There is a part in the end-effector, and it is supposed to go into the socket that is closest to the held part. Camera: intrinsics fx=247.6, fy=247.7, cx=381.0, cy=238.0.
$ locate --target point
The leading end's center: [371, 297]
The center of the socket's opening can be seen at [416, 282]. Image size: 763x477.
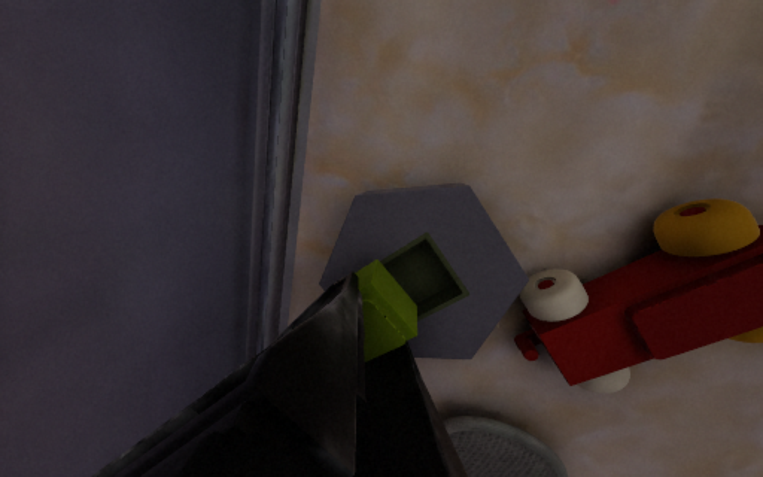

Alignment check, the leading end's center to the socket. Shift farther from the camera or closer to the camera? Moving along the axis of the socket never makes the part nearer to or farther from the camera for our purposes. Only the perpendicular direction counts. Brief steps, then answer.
Leading end at [371, 297], socket at [416, 282]
Gap along the axis ≈ 5.6 mm
Pushed straight in, it lands at [374, 292]
Its miss has a component of 20.3 px farther from the camera
Scale that way ≈ 1.8 px/mm
Offset = 20.3 / 1.8 = 11.3 mm
Answer: closer
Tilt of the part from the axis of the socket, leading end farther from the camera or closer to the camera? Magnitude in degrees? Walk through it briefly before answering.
Leading end at [371, 297]
20 mm back along its center line: [364, 327]
If it were straight, that would be at [362, 321]
The difference has a component of 6.0 px farther from the camera
At about 2.05 px/mm, that's 6.0 / 2.05 = 2.9 mm
Its back end leans asin(2.9 / 20) = 8° that way, so its leading end points closer to the camera
Answer: 8° closer
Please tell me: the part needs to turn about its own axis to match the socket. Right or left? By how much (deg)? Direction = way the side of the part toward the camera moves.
1° right
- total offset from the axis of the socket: 22.2 mm
